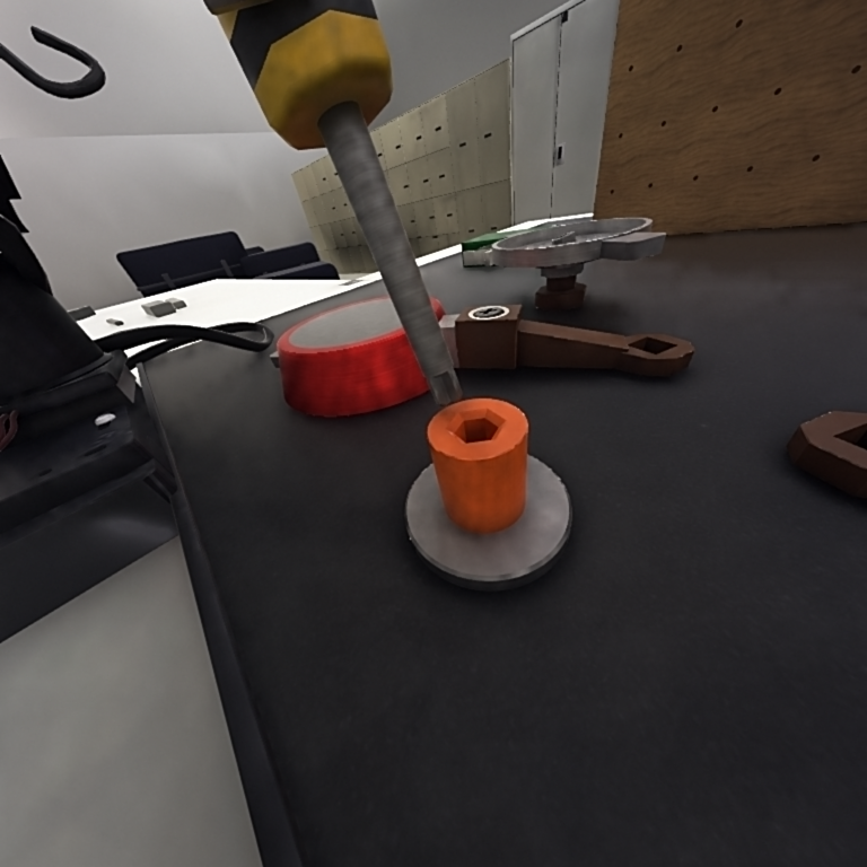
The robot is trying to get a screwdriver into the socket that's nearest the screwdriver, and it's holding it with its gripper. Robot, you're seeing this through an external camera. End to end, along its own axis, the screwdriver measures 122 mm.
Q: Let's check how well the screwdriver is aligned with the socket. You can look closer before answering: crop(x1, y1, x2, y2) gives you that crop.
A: crop(350, 290, 520, 460)
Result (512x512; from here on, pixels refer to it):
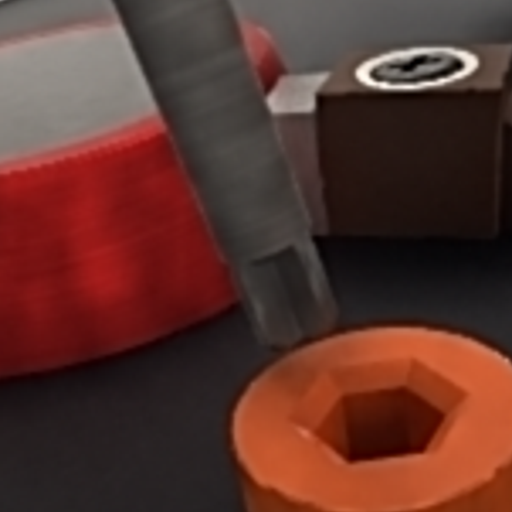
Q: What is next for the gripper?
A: Swing the screwdriver's top 12° right and 7° towards the camera, pivoting on its lower end. Shift the screwdriver 6.2 mm right and 8.3 mm towards the camera. Then slide it straight in.
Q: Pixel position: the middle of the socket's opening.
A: (377, 407)
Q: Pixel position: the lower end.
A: (301, 332)
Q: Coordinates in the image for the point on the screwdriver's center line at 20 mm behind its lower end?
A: (225, 136)
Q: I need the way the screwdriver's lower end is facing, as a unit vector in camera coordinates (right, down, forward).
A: [0.36, 0.80, 0.47]
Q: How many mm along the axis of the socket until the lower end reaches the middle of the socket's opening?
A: 4.2 mm
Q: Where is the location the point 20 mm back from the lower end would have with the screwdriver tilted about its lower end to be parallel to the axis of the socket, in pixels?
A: (269, 131)
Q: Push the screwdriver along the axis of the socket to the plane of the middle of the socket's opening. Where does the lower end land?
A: (307, 367)
